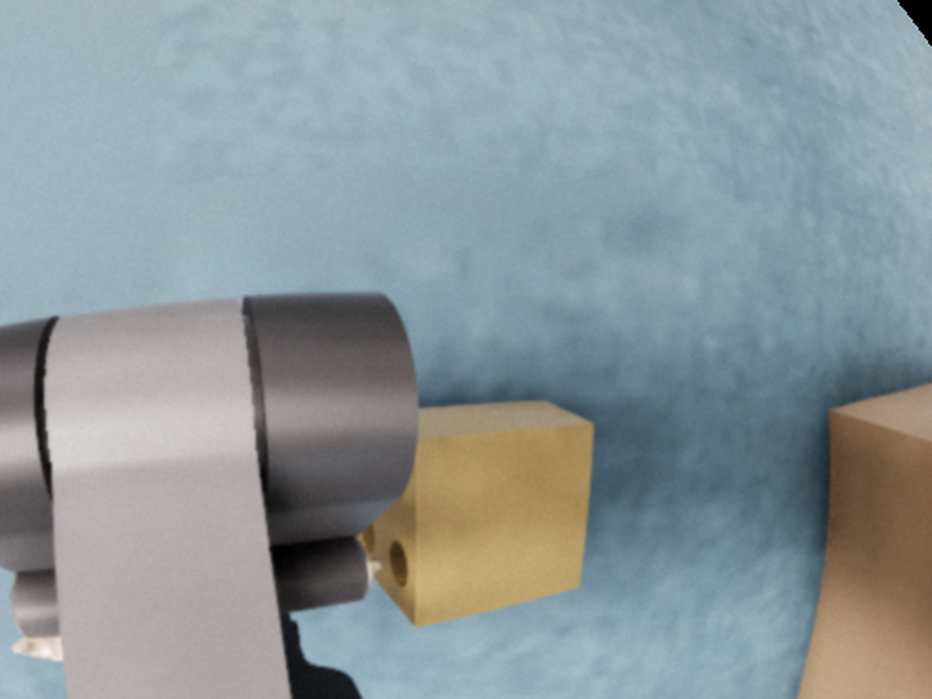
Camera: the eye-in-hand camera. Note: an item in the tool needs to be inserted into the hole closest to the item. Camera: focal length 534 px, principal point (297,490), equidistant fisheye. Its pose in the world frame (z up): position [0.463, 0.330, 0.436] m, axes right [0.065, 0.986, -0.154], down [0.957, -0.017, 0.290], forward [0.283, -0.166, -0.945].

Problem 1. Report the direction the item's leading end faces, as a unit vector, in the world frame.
[0.01, 0.83, -0.55]
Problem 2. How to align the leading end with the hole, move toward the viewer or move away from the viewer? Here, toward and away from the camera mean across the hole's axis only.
away
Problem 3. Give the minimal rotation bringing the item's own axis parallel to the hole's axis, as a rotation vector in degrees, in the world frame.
[13, 0, 0]
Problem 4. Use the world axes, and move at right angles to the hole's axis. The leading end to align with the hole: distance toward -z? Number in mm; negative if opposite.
1.8
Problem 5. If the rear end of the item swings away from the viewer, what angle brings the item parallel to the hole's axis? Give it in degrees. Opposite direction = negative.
11.6
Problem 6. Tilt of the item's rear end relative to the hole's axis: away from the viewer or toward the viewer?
toward
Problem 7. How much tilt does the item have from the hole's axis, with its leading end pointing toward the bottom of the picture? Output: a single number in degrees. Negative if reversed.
-5.2
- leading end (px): (379,563)
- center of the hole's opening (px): (398,563)
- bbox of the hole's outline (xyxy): [390, 540, 407, 586]
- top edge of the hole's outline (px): (394,540)
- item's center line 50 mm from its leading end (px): (202,608)
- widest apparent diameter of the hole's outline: 47 px
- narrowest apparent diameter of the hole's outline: 16 px
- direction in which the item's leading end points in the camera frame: [0.91, -0.17, 0.39]
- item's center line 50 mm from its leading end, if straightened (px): (196,590)
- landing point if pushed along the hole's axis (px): (401,559)
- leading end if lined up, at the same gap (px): (376,567)
